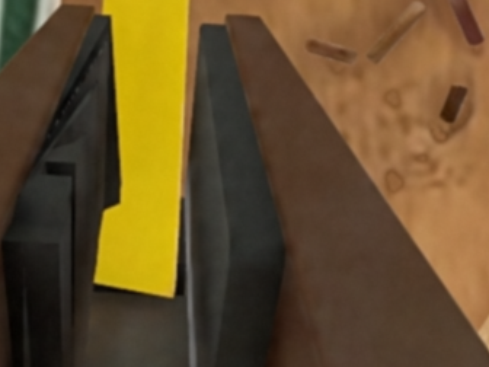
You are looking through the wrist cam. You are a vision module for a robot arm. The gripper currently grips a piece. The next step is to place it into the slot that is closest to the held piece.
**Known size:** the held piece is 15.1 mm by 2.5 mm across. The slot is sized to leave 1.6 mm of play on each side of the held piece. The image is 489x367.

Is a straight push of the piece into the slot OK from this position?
No. Tilt the piece's tail end 7 degrees left and 11 degrees closer to the camera, pivoting on its leading end. Turn it 6 degrees counterclockwise, as seen from its tail end. Shift the piece 4 mm farther from the camera. Then push it straight in.
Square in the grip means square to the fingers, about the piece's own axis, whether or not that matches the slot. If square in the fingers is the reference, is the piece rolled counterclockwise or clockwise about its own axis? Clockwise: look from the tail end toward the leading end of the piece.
clockwise
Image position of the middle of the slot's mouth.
[129, 277]
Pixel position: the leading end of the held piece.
[125, 282]
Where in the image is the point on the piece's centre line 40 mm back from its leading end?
[145, 36]
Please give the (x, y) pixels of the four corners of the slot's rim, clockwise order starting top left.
[77, 259], [185, 263], [185, 296], [70, 290]
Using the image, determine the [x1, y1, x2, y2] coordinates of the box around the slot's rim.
[70, 259, 185, 296]
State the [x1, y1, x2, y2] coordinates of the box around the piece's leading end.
[75, 267, 175, 297]
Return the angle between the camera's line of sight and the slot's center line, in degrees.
35 degrees
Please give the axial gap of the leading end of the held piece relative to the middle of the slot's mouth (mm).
4 mm
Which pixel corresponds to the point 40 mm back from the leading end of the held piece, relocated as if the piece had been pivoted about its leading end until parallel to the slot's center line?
[110, 63]
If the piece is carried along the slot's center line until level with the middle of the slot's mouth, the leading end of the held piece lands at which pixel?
[126, 299]
